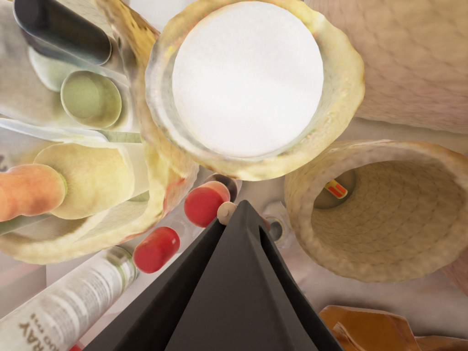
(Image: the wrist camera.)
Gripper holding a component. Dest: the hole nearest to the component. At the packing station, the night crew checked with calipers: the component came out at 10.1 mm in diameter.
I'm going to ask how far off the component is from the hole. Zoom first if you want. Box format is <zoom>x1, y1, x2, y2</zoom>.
<zoom>220, 170, 320, 270</zoom>
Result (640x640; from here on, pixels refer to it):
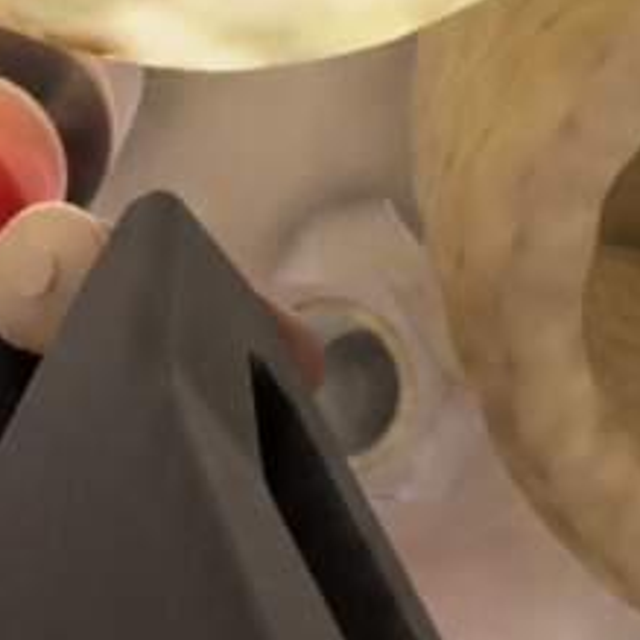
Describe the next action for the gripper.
Move the component 1.6 mm closer to the camera. Then push it straight in.
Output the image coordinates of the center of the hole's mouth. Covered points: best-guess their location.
(330, 384)
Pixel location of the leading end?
(277, 360)
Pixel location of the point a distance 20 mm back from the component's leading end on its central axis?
(189, 328)
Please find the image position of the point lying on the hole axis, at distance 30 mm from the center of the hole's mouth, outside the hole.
(213, 354)
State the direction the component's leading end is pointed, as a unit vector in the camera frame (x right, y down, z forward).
[0.50, 0.37, 0.78]
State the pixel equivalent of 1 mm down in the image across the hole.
9.7
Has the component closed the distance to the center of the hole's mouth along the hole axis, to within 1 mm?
no
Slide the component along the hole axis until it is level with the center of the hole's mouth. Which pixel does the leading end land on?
(317, 372)
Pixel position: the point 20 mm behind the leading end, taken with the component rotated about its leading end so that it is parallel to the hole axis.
(190, 336)
